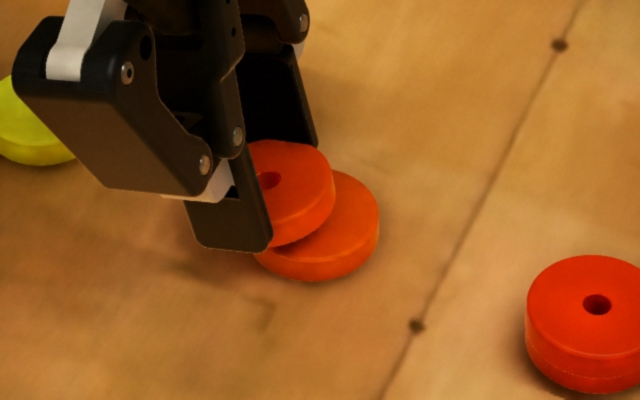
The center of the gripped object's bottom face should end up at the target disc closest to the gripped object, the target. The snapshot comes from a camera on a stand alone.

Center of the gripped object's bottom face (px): (272, 204)
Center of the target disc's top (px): (312, 212)
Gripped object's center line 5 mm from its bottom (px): (269, 191)
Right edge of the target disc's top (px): (379, 210)
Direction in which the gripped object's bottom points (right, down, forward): [0.15, 0.73, 0.67]
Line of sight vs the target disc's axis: 45°
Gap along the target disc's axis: 5 mm
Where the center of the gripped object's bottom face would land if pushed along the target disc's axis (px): (272, 216)
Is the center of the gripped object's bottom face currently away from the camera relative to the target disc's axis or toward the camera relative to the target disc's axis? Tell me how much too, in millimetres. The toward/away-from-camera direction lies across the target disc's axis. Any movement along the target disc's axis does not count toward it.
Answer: Toward, 1 mm
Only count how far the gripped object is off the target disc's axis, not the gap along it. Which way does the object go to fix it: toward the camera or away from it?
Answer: Away from the camera, 1 mm.
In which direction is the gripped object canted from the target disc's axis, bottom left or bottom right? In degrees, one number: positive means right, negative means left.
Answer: +8
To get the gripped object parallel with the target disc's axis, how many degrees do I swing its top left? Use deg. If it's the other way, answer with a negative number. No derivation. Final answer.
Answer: -8
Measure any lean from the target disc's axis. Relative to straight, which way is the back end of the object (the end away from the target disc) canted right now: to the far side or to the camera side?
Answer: Far side
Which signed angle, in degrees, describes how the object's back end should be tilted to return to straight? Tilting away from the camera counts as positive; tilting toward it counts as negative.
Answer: -3°
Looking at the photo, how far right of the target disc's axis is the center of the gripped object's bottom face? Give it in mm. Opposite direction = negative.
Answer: -11
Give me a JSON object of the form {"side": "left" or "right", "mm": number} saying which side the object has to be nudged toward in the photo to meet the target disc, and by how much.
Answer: {"side": "right", "mm": 11}
